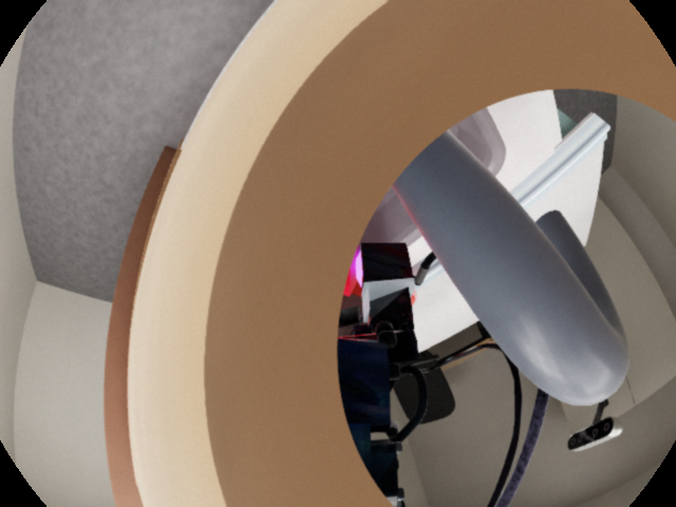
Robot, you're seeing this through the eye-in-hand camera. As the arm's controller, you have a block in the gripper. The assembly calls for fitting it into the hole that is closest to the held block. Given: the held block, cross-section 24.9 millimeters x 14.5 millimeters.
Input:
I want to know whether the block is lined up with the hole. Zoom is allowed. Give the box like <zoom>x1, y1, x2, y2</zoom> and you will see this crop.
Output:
<zoom>280, 260, 390, 370</zoom>
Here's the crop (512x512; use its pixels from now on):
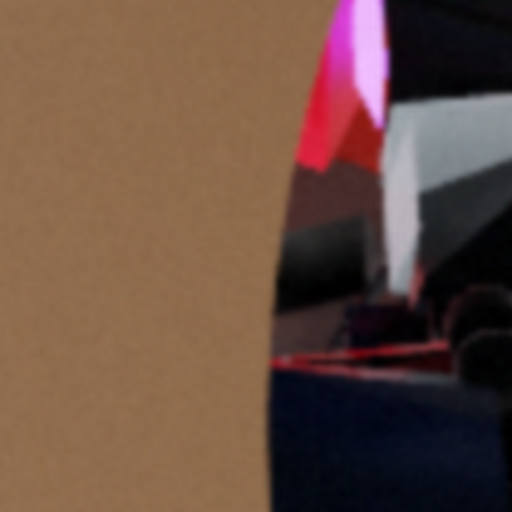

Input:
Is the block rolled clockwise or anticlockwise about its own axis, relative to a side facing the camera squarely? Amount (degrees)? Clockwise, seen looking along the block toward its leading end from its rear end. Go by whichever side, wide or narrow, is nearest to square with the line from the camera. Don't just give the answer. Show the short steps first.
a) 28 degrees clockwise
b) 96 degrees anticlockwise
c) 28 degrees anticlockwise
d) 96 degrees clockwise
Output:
Across its leading end, its midline runs from [198, 78] to [344, 136]
Square to the camera, that would run from [190, 112] to [350, 101]
So it's rolled about 28° clockwise
Answer: a

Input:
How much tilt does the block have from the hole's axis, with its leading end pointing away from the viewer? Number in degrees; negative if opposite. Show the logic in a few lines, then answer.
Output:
If it were straight, the block would be seen about 29° from end-on
It's seen about 29° from end-on
Its rear end leans 29 - 29 = 0°
Answer: 0

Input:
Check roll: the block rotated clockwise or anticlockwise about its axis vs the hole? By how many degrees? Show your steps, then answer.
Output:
Across its leading end, its midline runs from [198, 78] to [344, 136]
Matched to the hole, that would run from [191, 124] to [348, 89]
So it's rolled about 38° clockwise
Answer: clockwise, 38 degrees

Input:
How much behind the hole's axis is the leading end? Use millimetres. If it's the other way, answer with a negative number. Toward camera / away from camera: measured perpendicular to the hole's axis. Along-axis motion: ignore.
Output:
0.4
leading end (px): [270, 107]
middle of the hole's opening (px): [312, 265]
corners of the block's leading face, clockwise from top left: [219, 42], [362, 98], [325, 175], [177, 115]
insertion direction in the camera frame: [0.05, 0.58, 0.82]
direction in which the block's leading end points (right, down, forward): [0.03, 0.57, 0.82]

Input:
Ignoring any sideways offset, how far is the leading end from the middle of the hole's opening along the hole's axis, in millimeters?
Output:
Unclear from this far: about 60 to 86 mm. A closer look would help.
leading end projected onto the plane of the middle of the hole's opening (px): [288, 266]
